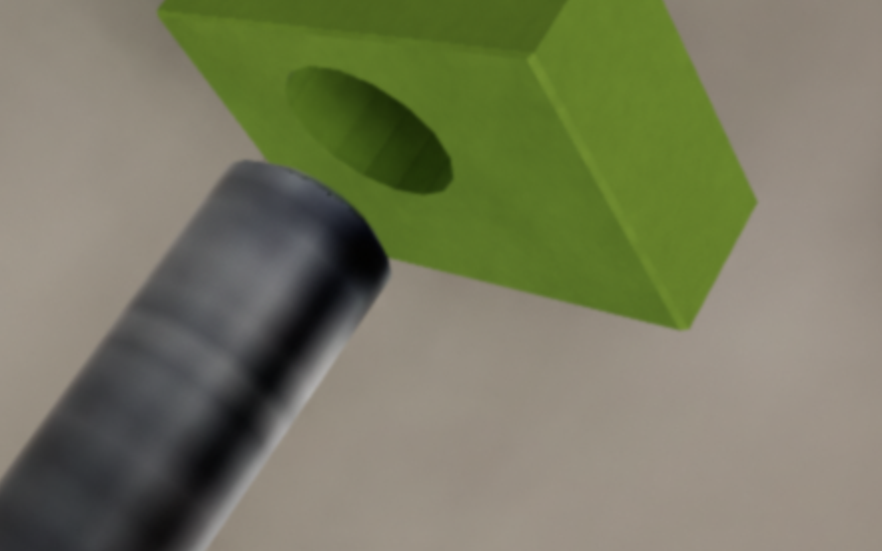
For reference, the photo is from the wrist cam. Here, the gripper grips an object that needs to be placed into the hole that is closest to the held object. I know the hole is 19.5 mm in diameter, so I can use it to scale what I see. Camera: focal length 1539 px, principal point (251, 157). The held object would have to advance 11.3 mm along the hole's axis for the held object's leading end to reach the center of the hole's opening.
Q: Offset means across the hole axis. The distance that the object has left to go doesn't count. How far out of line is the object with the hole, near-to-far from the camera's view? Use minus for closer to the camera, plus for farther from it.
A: -3.4 mm
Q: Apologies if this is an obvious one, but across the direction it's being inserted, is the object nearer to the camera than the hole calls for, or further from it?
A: nearer
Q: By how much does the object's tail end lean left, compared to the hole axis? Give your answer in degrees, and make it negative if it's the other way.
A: 1
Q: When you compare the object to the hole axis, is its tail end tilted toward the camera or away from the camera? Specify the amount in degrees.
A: 0°
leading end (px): (317, 209)
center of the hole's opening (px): (367, 132)
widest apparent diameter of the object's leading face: 183 px
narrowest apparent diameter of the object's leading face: 65 px
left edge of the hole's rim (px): (286, 77)
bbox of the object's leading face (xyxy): [242, 150, 395, 266]
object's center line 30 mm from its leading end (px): (137, 465)
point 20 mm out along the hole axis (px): (262, 288)
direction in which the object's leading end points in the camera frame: [0.55, -0.75, 0.36]
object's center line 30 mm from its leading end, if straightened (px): (143, 468)
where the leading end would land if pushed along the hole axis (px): (377, 121)
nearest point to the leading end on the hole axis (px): (308, 218)
